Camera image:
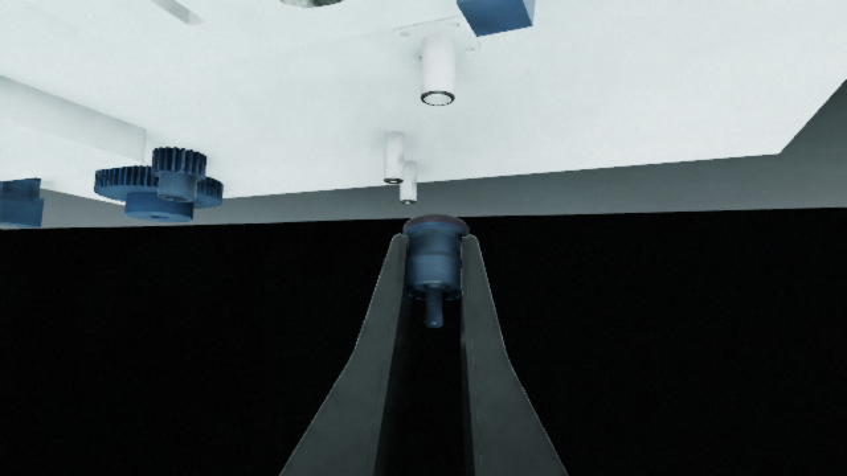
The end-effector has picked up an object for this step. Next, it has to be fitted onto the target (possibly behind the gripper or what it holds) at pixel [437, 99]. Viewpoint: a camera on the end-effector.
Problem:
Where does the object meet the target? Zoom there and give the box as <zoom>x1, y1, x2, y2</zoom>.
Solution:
<zoom>240, 0, 660, 420</zoom>
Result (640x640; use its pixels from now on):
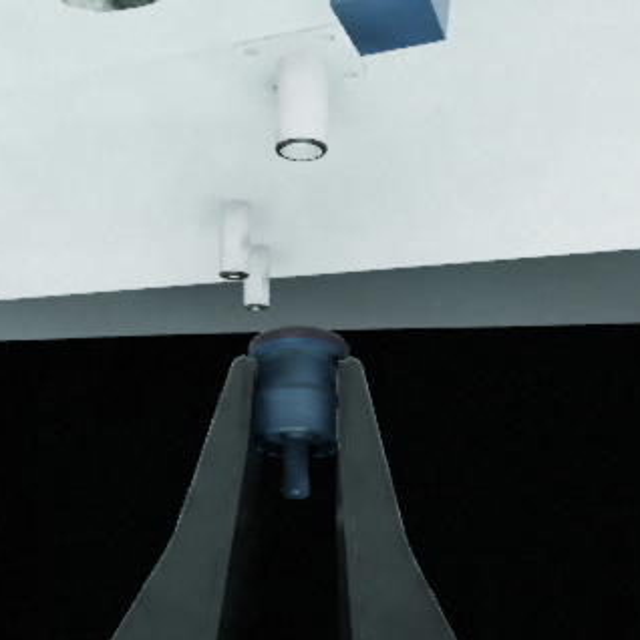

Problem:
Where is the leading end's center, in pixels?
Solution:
(299, 346)

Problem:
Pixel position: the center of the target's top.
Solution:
(301, 152)

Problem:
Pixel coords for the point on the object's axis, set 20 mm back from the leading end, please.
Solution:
(295, 483)

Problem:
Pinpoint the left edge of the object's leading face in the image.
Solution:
(249, 344)

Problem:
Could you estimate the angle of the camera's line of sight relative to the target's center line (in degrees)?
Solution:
68°

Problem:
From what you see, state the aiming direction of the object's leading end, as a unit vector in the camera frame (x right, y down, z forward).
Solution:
[0.03, -0.92, 0.39]

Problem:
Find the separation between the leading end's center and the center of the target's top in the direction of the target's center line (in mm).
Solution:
33 mm

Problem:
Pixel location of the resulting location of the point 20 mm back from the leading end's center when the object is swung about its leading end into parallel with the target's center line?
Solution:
(296, 488)

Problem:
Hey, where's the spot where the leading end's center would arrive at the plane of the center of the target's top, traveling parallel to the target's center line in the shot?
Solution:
(302, 126)

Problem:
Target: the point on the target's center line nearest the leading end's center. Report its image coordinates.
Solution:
(298, 355)

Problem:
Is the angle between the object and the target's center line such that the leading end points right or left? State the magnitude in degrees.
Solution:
0°

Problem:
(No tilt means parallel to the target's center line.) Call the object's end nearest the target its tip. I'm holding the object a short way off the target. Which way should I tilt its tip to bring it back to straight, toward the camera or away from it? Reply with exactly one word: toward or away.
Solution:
toward

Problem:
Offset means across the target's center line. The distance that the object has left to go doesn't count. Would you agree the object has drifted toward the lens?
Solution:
Yes
